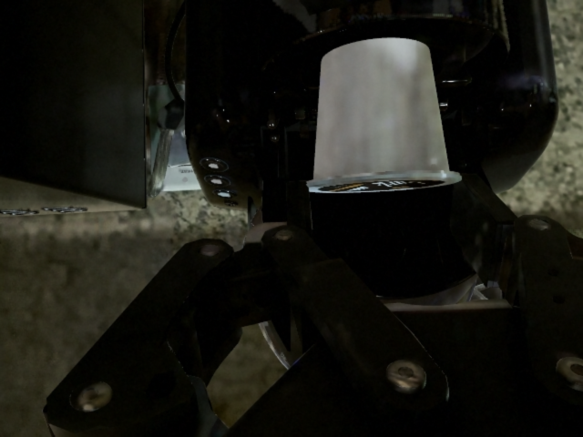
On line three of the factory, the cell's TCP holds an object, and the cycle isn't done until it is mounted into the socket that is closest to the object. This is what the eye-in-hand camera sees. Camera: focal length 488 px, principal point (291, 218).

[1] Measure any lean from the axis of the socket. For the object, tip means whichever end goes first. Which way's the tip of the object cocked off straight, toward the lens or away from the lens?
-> Toward

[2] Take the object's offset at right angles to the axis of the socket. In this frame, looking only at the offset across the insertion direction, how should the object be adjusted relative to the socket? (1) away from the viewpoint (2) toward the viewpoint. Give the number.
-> 1

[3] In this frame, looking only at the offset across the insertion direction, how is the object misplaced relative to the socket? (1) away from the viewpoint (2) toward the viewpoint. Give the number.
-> 2

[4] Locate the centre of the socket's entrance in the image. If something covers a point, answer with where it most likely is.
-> (380, 75)

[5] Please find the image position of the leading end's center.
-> (374, 58)

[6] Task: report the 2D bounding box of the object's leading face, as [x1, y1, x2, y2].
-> [321, 37, 429, 75]

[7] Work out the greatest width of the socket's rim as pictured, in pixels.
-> 121 px

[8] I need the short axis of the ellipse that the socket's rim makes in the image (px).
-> 41 px

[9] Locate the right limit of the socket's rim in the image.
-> (442, 68)

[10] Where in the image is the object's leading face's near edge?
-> (372, 38)

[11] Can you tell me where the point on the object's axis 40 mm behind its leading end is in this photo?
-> (380, 177)

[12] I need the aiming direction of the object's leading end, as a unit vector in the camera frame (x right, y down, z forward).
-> [-0.05, -1.00, 0.02]

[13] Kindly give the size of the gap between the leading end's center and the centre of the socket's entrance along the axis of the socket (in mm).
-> 4.3 mm

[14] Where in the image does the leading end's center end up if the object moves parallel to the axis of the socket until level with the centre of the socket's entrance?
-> (373, 46)
